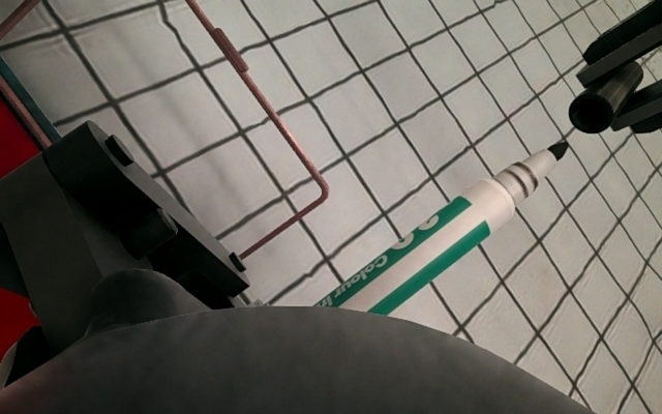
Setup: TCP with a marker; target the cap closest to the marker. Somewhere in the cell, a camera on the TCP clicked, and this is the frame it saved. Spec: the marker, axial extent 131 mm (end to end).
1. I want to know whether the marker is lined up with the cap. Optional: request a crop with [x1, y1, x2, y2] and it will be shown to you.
[490, 40, 660, 210]
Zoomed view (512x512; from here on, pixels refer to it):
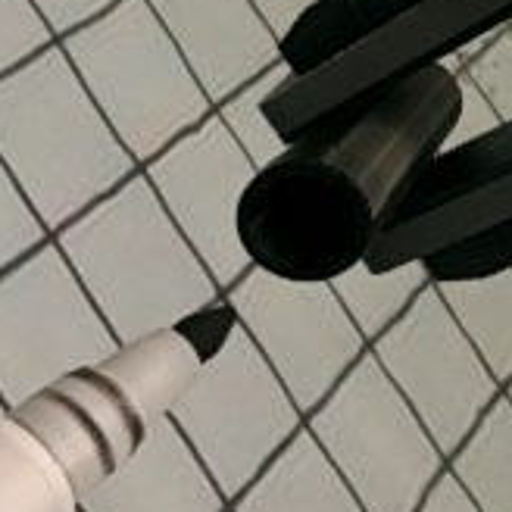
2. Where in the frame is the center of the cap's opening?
(300, 224)
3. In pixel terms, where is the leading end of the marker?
(233, 310)
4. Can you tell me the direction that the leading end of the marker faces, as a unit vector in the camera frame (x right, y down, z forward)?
[0.80, -0.59, 0.11]
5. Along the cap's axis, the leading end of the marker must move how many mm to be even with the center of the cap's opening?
31.6 mm
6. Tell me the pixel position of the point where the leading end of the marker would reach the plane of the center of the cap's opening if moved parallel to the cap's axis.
(330, 200)
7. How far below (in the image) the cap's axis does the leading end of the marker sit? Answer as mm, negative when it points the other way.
-4.2
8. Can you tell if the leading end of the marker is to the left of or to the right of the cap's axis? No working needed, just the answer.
right
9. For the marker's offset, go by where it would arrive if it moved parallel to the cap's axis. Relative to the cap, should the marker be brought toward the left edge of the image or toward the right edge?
It should be brought toward the left edge.
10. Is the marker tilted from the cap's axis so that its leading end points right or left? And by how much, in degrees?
right, 19°
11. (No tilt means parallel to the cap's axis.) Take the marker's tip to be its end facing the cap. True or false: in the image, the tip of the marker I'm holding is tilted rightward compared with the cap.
True
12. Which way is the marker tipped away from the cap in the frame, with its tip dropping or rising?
rising
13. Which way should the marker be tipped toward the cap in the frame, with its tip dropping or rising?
dropping
